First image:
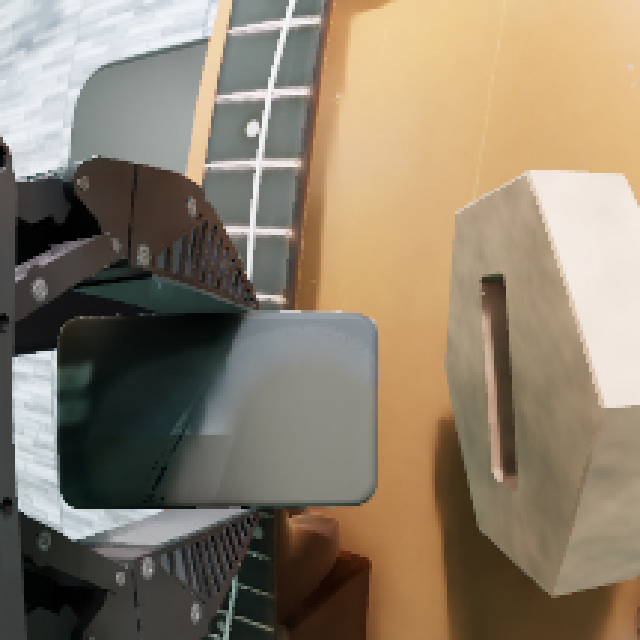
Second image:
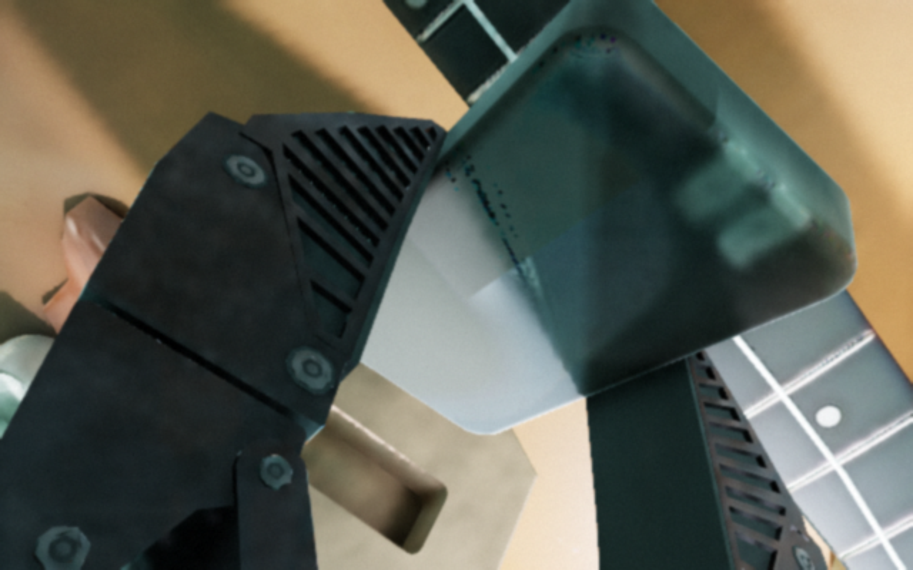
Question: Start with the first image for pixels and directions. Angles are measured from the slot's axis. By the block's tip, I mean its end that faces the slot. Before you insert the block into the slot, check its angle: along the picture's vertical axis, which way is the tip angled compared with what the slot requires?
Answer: Down
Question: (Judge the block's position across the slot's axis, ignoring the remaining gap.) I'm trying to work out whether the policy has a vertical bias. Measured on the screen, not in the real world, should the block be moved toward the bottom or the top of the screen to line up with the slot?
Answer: Top
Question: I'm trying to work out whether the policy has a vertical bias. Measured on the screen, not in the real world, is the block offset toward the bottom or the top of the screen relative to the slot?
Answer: Bottom
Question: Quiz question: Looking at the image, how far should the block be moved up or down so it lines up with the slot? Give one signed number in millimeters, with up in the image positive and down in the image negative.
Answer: +4 mm
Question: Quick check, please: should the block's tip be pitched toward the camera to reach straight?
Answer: No
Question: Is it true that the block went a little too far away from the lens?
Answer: Yes
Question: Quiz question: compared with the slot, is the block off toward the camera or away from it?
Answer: Away from it
